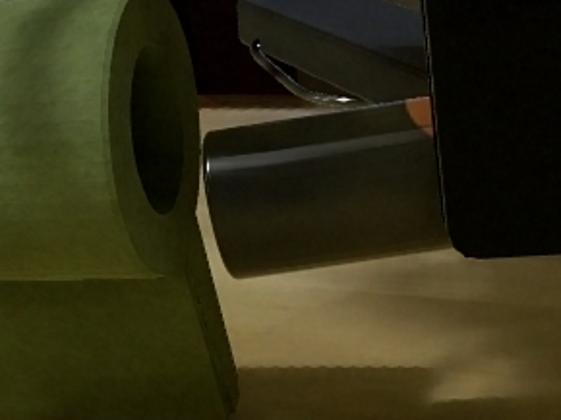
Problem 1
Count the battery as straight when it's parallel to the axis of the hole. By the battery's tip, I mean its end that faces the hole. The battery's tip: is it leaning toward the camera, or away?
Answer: toward

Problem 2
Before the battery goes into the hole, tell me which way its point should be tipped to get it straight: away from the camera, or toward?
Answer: Away

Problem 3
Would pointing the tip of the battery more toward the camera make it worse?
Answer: Yes

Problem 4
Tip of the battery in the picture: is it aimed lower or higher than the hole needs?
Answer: lower

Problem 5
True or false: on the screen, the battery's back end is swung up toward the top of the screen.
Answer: True

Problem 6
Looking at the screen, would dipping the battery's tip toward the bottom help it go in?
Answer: No

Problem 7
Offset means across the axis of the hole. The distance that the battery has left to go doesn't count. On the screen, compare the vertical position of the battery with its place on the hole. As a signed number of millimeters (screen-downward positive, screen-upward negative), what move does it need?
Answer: -7.7 mm

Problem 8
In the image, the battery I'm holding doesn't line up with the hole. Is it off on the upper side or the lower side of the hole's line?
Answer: lower
